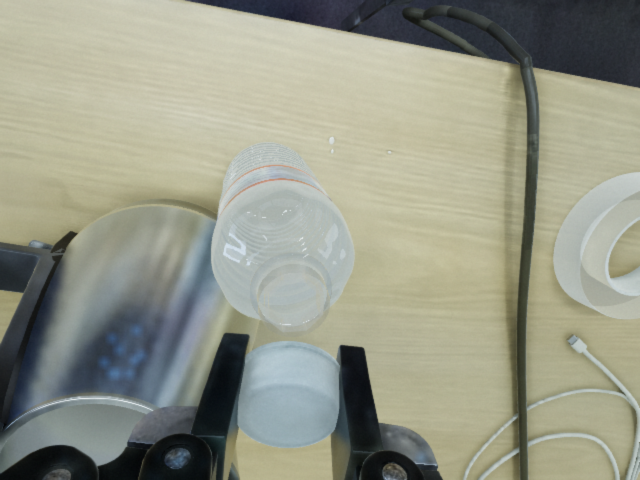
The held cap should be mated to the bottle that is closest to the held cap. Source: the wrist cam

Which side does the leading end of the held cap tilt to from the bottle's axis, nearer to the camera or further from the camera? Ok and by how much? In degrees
nearer, 11 deg
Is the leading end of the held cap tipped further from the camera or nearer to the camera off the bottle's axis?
nearer
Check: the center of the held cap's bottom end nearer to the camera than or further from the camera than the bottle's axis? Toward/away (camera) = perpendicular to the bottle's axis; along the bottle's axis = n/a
further
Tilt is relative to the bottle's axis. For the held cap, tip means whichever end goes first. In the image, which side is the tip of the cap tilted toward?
Right
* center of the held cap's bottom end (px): x=289, y=379
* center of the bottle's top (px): x=294, y=306
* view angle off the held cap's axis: 50 deg
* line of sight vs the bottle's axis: 29 deg
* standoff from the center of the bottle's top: 36.6 mm
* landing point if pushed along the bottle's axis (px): x=279, y=311
